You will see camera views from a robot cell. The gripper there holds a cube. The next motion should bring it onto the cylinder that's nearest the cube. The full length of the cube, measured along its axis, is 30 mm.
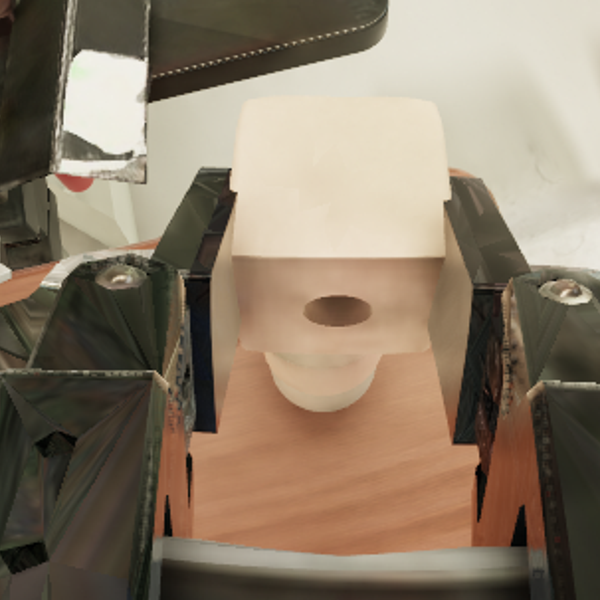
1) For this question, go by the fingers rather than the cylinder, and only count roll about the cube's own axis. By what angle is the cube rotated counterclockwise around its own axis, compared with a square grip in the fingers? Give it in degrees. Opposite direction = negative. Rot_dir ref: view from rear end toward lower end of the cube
1
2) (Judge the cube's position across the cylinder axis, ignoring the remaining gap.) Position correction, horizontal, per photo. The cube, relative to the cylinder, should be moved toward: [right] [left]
Left
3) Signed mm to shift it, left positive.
2.8 mm
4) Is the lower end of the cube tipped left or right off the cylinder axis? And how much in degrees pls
Left, 1 degree
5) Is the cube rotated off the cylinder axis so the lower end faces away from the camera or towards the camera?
Towards
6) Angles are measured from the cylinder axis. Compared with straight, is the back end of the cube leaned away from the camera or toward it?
Away from the camera
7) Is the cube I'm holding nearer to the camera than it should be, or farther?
It's nearer than it should be.
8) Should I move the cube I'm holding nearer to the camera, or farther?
I should move it farther.
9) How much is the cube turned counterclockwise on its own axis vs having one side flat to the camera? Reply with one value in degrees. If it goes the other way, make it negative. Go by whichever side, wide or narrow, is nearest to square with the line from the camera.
2
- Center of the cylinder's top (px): [321, 298]
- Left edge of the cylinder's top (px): [247, 300]
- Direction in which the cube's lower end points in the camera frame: [0.01, 0.67, 0.75]
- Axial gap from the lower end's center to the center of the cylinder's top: 25.0 mm
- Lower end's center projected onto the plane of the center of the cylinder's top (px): [335, 322]
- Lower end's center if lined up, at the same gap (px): [318, 251]
